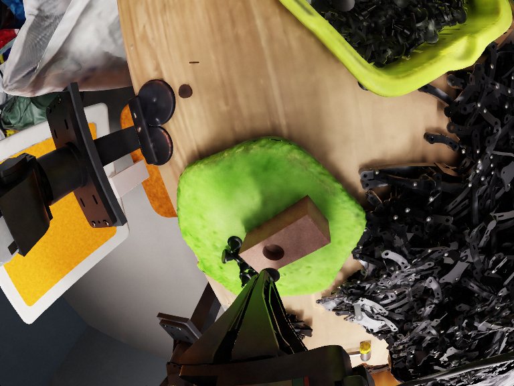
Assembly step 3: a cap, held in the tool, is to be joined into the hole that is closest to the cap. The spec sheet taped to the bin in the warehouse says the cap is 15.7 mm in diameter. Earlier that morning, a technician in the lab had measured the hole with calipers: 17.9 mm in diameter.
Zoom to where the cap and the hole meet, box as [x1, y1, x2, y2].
[230, 220, 330, 320]
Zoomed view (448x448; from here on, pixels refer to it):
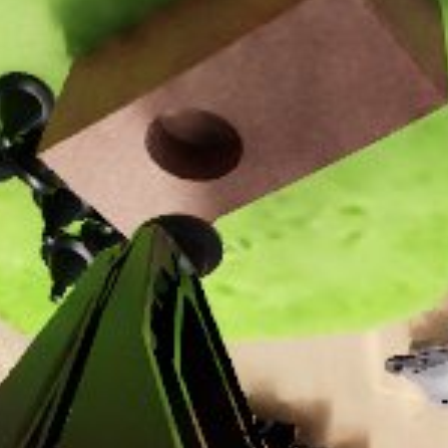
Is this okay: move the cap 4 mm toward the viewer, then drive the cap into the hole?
No. Tilt the cap's rear end 9 deg to the left and 2 deg away from the viewer, pivoting on its leading end. Then make that move, and slide it straight in.
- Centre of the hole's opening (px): (193, 146)
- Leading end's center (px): (176, 242)
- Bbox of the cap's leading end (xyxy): [128, 209, 223, 272]
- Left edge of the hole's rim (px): (144, 135)
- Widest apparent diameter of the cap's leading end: 95 px
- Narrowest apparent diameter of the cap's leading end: 63 px
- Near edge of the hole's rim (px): (201, 109)
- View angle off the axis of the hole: 43 deg
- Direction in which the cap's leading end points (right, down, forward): [0.05, -0.44, 0.90]
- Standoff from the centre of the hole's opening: 21 mm
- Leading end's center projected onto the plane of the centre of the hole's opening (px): (194, 160)
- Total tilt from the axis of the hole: 9 deg
